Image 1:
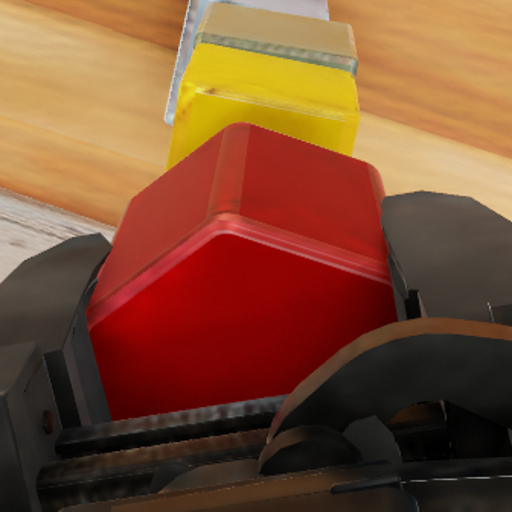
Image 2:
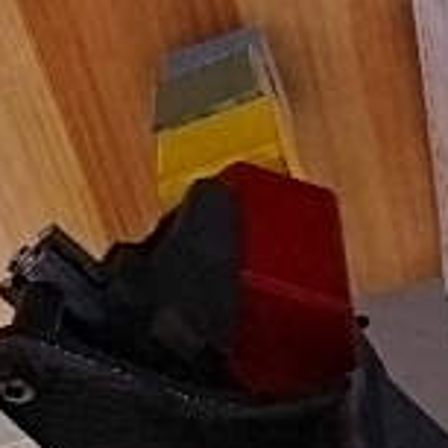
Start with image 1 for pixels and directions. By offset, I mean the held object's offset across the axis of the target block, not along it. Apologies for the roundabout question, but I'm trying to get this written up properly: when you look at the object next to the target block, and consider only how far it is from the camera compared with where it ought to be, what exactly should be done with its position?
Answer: Move it closer to the camera
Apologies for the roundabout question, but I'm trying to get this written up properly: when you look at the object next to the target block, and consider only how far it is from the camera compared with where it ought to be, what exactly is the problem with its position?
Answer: It's too far from the camera
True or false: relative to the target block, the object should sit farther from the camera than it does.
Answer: False
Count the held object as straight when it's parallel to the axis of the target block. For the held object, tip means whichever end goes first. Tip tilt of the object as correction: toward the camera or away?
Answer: As correction, the tip should be tilted 3° toward the camera.
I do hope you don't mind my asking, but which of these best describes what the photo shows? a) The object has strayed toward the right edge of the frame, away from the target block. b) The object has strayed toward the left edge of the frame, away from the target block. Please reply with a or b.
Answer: a
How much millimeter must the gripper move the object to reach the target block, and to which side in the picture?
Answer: 2.7 mm to the left
